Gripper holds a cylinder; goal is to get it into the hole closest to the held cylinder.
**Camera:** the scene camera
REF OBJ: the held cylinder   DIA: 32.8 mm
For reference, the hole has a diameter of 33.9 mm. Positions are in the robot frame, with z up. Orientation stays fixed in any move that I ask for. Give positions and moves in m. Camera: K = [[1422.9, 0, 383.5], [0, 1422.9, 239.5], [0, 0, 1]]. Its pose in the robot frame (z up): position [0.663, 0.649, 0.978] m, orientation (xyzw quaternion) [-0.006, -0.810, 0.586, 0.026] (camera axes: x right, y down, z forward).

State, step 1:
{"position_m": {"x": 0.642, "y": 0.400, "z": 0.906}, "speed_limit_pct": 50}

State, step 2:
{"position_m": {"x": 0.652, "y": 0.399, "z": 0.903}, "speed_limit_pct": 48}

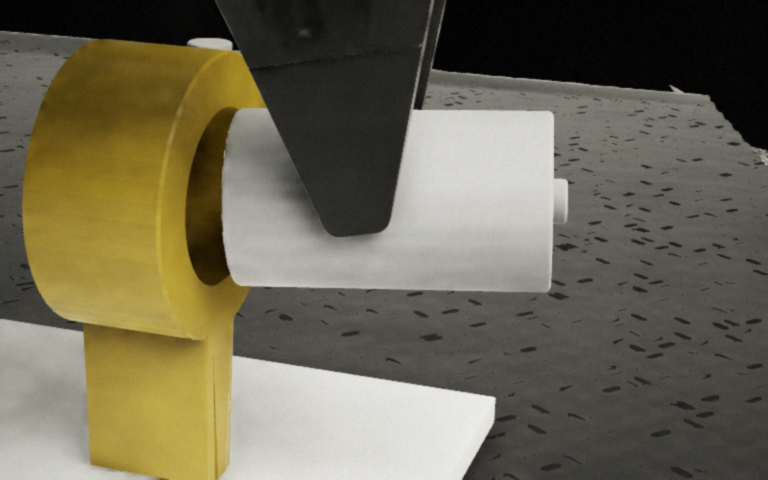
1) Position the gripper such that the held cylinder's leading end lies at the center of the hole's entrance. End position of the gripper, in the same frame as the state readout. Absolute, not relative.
{"x": 0.655, "y": 0.395, "z": 0.902}
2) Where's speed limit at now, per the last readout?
48%
